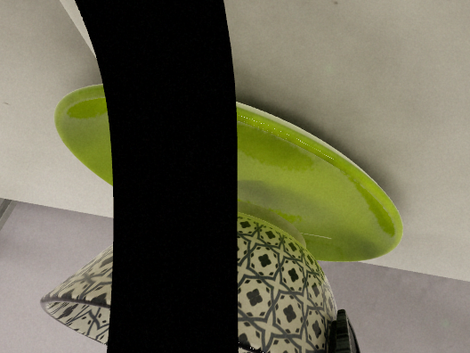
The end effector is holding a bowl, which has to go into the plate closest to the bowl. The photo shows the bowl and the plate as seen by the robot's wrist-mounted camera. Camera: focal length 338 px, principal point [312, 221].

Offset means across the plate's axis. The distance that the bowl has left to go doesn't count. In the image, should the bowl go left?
Yes

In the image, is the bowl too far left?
No

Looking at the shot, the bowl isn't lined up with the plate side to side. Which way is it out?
Right

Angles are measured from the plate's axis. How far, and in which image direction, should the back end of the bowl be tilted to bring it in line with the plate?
4° to the right

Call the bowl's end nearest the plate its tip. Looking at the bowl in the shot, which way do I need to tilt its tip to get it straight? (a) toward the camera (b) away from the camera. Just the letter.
a

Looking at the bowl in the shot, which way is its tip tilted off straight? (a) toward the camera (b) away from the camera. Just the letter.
b

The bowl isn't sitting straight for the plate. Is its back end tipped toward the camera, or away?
Toward

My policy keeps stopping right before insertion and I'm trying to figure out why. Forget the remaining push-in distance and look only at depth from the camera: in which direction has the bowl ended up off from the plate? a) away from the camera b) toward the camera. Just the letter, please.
a

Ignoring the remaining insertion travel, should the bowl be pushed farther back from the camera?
No.
